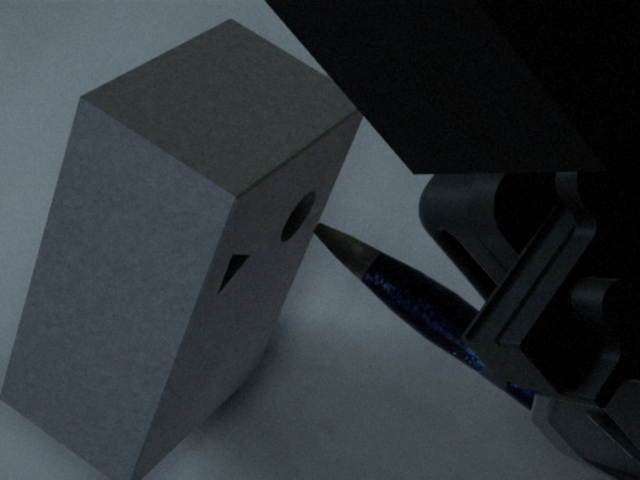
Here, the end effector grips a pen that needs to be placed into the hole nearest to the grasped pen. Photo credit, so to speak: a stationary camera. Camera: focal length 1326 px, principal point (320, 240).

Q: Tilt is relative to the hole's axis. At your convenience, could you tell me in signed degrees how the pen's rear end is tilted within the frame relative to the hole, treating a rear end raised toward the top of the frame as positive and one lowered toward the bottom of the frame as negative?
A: -2.9°
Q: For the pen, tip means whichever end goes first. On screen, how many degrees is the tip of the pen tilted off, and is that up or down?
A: 2.9°, up
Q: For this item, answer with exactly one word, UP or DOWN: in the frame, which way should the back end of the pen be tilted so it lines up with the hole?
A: UP
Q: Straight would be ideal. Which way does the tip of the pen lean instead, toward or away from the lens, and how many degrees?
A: Toward the lens, 7.6°
